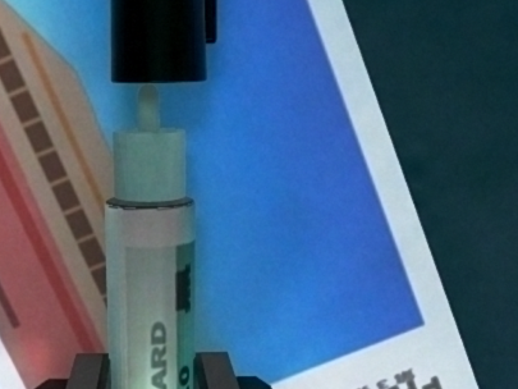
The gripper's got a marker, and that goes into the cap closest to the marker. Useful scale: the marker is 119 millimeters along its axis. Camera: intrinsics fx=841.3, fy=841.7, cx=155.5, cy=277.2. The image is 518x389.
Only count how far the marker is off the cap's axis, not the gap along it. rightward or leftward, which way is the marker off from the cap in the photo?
leftward
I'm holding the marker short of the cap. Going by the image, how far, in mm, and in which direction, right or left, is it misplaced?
1.8 mm, left
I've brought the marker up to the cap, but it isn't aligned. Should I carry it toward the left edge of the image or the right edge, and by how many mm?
The right edge, 1.8 mm
